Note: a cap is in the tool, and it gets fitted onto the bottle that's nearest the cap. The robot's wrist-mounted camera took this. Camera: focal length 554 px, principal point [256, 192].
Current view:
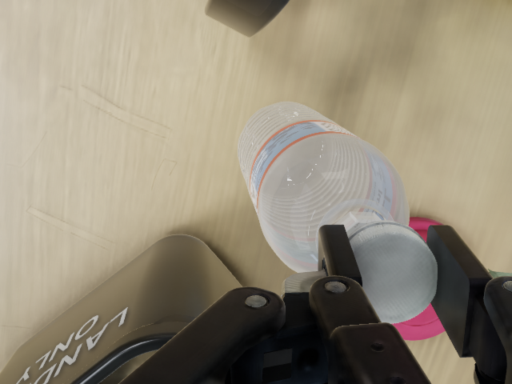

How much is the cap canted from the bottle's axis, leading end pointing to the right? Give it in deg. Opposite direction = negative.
8

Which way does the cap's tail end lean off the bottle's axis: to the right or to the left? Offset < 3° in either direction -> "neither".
left

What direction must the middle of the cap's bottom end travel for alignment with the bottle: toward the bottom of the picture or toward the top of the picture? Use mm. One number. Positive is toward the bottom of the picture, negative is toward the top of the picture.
4.9

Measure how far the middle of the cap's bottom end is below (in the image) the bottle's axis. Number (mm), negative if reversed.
-4.9

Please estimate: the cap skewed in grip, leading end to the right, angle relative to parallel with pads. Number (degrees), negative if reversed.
0

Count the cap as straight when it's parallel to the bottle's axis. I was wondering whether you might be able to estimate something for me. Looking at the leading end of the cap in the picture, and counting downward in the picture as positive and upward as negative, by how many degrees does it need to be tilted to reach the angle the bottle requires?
-5°

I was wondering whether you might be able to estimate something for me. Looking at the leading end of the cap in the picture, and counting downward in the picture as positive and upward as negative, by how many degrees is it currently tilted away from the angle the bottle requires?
+5°

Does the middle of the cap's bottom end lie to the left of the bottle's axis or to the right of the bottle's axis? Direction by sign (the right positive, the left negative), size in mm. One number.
-2.6

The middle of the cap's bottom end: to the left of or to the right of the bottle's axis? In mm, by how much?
left, 2.6 mm

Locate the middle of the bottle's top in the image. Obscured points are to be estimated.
[365, 248]

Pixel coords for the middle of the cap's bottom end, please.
[382, 265]

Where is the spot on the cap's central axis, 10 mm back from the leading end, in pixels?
[389, 276]

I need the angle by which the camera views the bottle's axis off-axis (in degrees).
27°

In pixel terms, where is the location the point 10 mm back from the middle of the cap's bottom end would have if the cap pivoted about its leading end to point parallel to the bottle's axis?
[394, 279]
